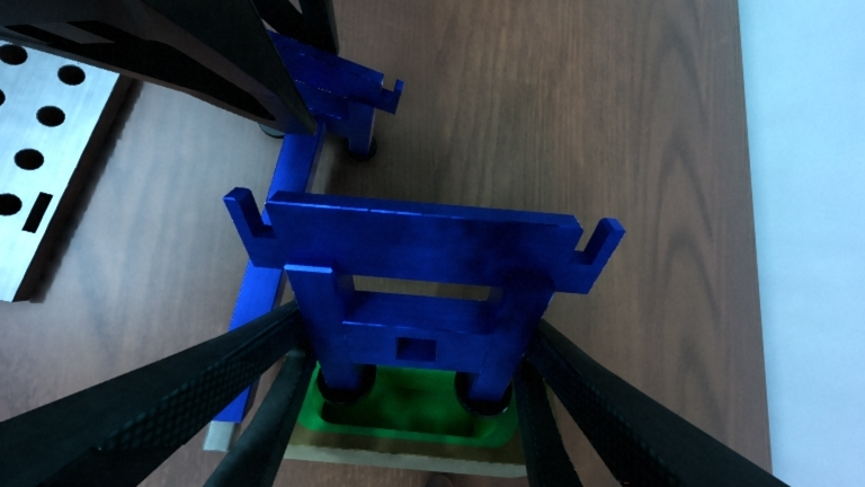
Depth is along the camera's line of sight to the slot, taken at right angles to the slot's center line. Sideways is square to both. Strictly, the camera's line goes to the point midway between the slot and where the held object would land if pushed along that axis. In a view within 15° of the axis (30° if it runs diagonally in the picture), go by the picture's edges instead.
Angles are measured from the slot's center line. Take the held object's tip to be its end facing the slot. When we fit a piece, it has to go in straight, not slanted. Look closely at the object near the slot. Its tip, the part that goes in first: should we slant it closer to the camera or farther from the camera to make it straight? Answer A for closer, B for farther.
B
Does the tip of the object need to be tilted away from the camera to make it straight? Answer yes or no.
yes
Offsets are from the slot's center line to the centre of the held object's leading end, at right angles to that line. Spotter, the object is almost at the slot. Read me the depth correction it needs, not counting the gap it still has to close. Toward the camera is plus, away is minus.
+2 mm
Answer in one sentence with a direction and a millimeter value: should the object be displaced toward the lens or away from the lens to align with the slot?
It should be displaced 2 mm toward the lens.
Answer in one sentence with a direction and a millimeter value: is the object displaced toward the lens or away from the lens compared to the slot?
It is displaced 2 mm away from the lens.
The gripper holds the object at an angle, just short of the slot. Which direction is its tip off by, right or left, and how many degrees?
Right, 10.2 degrees
